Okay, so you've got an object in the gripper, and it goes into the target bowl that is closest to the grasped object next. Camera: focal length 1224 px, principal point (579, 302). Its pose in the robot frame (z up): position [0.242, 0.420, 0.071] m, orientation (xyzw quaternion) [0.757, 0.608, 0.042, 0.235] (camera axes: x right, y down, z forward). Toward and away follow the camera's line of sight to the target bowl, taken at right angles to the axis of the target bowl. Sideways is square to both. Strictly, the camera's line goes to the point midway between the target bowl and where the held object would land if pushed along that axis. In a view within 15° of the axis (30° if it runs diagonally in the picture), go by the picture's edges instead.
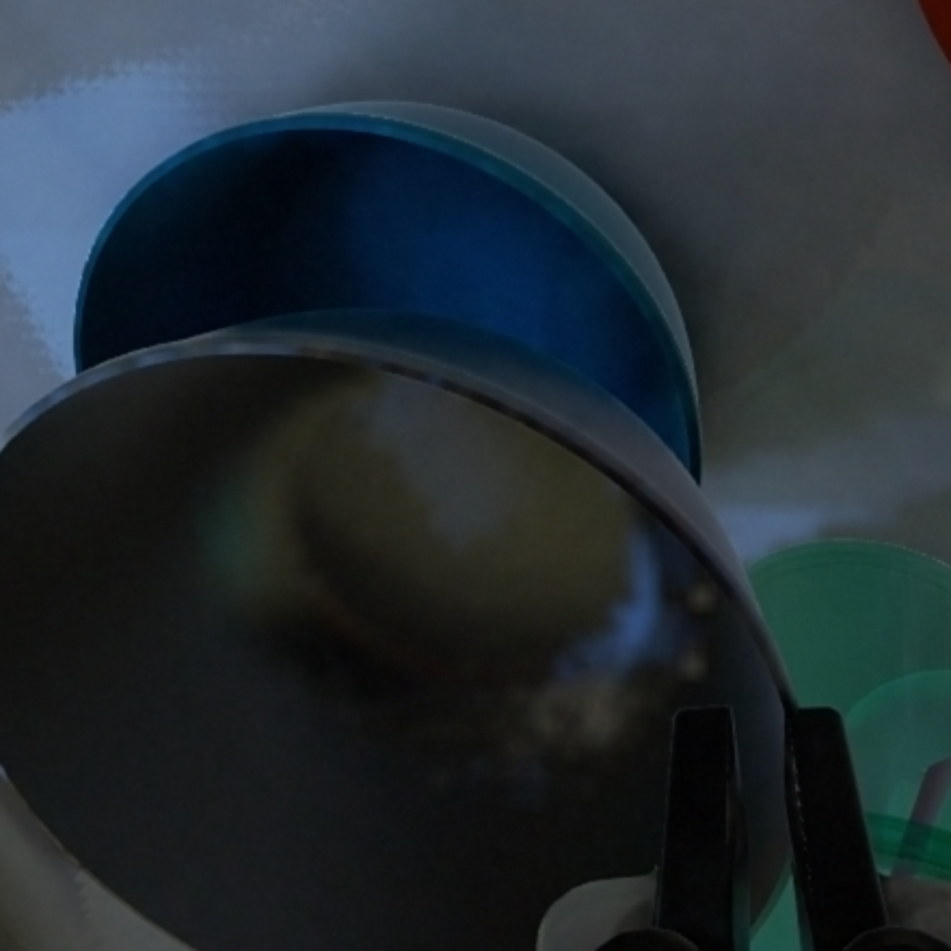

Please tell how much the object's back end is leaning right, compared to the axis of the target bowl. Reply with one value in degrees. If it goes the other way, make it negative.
+0.8
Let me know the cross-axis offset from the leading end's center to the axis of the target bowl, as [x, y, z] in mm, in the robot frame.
[-18.1, -10.5, 0.0]
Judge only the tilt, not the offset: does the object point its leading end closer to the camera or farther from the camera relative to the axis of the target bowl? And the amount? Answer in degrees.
1.2° farther
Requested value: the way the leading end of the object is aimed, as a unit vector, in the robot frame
[0.00, -0.02, -1.00]
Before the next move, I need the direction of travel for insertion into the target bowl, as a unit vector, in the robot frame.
[0.00, 0.00, -1.00]
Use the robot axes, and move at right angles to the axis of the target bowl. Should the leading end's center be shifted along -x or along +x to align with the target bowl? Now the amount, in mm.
18.1 mm -x
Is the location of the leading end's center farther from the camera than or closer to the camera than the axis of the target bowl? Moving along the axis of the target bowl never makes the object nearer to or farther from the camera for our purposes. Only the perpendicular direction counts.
Farther
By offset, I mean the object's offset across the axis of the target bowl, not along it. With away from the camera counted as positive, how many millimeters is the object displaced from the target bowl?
5.2 mm
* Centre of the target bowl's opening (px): (372, 431)
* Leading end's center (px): (455, 525)
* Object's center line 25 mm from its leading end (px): (407, 618)
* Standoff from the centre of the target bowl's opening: 3.0 mm
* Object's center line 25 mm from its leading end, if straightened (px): (403, 619)
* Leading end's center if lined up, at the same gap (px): (366, 440)
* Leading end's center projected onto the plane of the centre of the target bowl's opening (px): (460, 515)
